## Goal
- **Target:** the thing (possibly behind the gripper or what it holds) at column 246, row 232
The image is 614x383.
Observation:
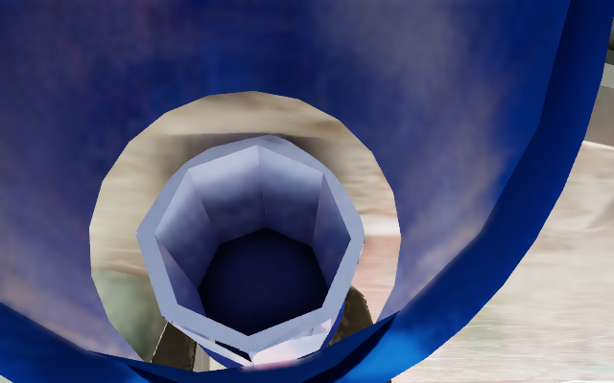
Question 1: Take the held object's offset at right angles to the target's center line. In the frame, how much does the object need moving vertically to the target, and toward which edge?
2.4 mm, toward the bottom edge

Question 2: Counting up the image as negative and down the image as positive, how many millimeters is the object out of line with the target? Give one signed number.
-2.4 mm

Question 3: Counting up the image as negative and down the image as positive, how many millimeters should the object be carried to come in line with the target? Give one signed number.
+2.4 mm
